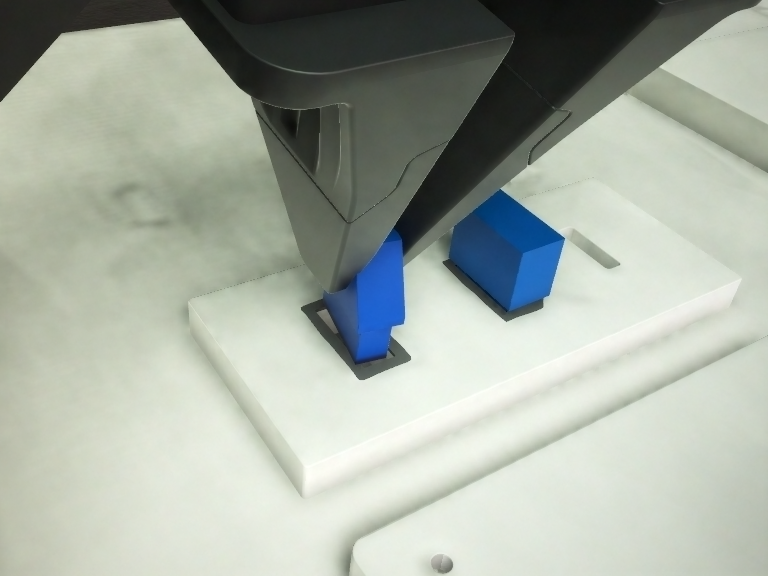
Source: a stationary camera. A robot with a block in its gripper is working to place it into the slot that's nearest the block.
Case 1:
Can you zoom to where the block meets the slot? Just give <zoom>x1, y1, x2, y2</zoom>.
<zoom>290, 220, 460, 390</zoom>
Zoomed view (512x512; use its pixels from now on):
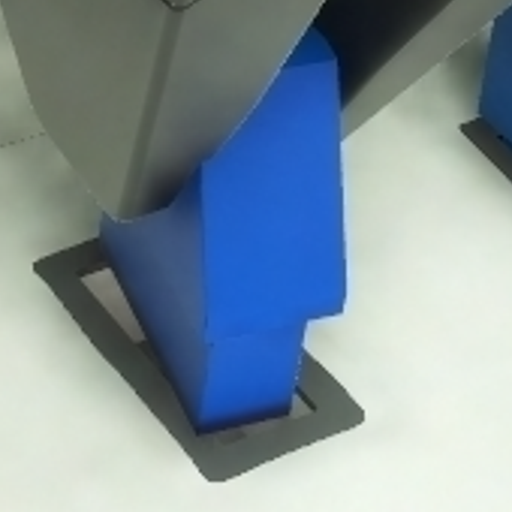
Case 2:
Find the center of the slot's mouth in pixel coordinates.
[193, 338]
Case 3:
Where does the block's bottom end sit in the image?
[191, 327]
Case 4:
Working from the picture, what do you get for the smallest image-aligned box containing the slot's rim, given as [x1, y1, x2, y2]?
[71, 239, 321, 447]
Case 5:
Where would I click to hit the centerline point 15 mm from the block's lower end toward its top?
[216, 156]
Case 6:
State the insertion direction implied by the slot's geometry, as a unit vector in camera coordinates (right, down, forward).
[-0.09, 0.78, 0.62]
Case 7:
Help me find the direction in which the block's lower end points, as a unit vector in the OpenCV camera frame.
[-0.13, 0.73, 0.67]
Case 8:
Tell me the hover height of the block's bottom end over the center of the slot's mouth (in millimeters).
1.2 mm
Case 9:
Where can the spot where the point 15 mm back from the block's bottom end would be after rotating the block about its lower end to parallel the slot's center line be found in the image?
[208, 145]
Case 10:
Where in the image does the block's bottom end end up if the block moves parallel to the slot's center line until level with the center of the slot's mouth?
[190, 340]
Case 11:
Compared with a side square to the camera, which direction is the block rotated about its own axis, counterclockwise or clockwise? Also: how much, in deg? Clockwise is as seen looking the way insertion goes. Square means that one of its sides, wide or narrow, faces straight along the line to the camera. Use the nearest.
counterclockwise, 28°
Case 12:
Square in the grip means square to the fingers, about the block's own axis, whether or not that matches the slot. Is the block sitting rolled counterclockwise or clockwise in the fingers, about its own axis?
clockwise
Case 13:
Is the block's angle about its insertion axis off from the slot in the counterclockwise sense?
No.
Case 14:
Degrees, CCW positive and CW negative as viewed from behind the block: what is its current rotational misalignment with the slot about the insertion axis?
-9°
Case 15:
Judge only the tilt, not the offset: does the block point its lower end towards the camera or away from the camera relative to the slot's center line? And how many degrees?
away, 4°
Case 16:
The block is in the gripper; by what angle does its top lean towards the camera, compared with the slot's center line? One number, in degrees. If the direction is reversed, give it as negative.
4
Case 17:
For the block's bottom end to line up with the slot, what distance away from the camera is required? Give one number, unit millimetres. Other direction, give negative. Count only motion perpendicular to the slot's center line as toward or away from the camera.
0.2
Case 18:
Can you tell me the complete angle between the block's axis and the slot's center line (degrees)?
5°
